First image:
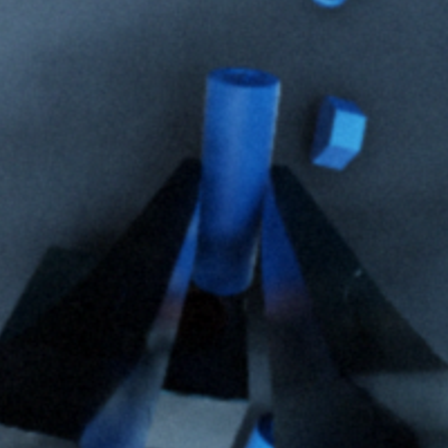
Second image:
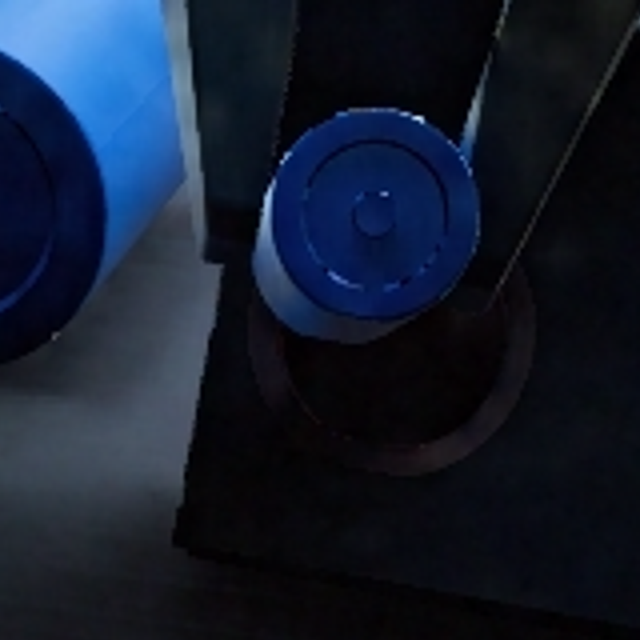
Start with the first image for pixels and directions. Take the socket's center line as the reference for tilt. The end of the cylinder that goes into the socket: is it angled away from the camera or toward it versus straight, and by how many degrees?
Away from the camera, 2°
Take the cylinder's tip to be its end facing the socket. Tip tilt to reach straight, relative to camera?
2° toward the camera.
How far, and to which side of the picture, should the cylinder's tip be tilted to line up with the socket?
4° to the left
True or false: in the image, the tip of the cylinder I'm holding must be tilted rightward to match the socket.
False
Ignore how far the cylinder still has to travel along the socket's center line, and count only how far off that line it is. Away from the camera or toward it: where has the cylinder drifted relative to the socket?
Toward it
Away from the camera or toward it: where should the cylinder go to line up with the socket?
Away from it
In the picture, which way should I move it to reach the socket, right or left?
left
